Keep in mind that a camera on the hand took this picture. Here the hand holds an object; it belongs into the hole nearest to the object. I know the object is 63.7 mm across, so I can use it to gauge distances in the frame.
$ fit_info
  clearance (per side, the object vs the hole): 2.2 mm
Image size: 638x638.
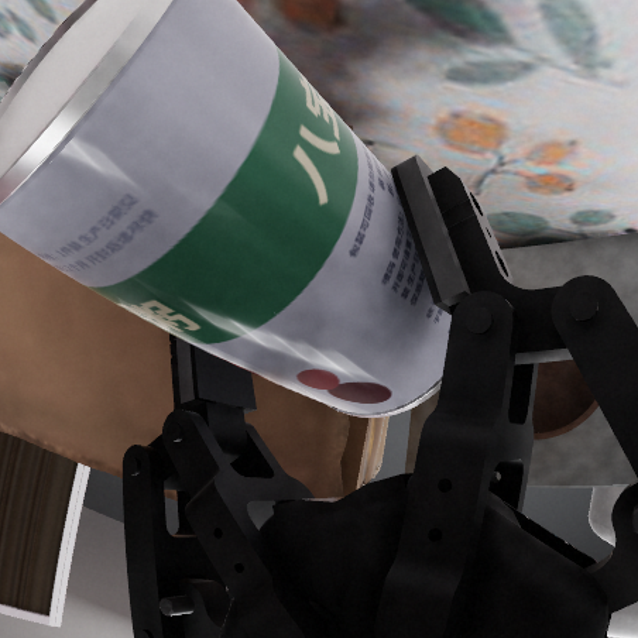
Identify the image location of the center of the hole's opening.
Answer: [537, 364]
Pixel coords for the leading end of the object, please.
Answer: [382, 317]
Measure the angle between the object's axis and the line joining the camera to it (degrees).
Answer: 37 deg
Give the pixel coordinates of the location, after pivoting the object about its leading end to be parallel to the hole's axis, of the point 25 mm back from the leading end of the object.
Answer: [338, 295]
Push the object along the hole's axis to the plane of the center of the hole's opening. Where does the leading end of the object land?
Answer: [495, 368]
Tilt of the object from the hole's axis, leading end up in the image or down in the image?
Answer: Down
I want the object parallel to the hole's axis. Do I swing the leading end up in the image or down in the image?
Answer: Up
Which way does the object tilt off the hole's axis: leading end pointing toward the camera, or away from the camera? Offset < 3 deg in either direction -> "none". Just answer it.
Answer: Toward
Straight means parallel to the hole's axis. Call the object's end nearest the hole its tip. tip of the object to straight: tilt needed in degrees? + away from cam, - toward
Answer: +6°
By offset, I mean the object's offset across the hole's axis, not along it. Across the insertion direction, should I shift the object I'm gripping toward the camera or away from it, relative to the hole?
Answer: I should shift it toward the camera.
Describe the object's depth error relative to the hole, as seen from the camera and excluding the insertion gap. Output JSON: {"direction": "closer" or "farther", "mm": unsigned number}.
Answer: {"direction": "farther", "mm": 18}
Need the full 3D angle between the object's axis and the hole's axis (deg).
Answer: 8 deg
